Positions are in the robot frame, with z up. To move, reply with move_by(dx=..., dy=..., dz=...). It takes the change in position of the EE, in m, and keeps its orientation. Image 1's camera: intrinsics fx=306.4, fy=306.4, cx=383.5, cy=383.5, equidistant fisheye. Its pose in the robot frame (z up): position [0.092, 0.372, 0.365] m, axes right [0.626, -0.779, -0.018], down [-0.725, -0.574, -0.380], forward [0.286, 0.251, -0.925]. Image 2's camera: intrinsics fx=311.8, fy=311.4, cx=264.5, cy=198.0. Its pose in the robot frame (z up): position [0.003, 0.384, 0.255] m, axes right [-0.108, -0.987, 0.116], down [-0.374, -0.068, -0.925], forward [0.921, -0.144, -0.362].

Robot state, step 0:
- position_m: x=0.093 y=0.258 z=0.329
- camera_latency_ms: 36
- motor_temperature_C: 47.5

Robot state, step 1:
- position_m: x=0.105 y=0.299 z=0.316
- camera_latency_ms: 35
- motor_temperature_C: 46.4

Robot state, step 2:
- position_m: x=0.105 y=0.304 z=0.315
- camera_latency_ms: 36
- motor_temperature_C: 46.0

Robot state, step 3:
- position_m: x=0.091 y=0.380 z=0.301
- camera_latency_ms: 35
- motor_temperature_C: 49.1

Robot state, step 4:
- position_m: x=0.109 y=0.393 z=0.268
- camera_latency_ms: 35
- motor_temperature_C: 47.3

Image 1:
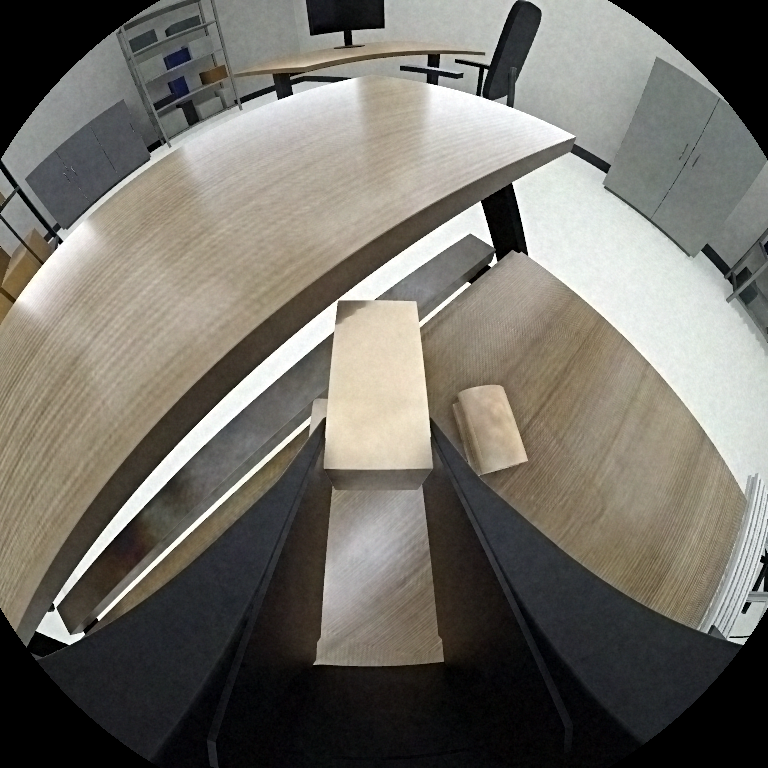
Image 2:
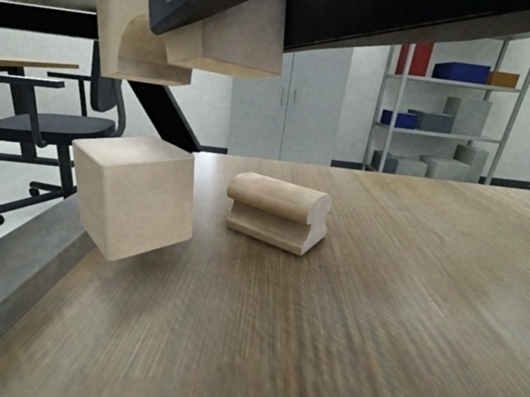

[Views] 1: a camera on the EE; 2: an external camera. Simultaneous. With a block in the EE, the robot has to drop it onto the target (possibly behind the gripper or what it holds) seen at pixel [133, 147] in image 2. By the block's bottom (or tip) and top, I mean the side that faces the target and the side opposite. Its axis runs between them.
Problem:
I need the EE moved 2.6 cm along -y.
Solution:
move_by(dx=0.000, dy=-0.026, dz=0.000)

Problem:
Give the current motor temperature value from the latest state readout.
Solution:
47.3 C

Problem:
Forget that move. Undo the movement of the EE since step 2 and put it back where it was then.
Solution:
move_by(dx=-0.004, dy=-0.089, dz=0.047)
